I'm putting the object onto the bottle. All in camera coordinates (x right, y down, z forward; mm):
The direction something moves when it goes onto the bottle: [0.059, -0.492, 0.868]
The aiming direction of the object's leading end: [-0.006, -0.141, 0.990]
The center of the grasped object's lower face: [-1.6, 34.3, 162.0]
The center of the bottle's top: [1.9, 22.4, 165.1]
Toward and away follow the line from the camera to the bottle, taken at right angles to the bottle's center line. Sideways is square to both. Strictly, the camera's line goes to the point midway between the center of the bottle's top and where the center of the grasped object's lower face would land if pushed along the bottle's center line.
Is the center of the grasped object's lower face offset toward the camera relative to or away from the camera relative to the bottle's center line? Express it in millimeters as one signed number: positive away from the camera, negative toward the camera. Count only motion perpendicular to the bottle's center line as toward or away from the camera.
9.0
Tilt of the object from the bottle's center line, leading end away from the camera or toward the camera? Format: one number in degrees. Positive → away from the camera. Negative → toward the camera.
22
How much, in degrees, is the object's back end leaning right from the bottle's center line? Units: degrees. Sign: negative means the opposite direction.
2
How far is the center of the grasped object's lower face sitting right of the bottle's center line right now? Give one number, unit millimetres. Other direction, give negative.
-2.3
